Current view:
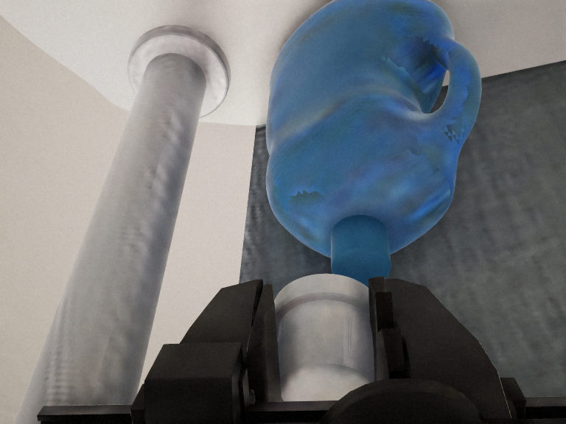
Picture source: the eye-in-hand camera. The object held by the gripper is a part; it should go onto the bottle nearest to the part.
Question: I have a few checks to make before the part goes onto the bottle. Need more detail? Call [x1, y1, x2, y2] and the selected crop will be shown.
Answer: [210, 144, 490, 424]
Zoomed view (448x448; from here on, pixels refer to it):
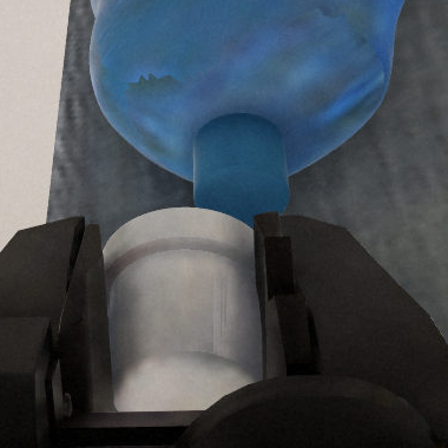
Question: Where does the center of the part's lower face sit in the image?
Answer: (185, 265)
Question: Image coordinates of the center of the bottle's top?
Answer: (241, 199)
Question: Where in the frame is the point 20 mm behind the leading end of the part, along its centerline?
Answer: (186, 378)
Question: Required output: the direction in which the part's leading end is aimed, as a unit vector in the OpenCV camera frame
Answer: [0.05, -0.63, 0.77]
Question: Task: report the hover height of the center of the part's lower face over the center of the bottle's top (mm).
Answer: 15.5 mm
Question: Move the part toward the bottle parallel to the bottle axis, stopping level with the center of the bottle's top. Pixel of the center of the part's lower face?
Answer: (185, 188)
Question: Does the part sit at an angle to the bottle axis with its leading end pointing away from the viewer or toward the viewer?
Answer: Away
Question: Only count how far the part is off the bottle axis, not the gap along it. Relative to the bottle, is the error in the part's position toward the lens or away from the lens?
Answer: Toward the lens
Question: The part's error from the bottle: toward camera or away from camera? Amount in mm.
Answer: Toward camera, 3.0 mm.
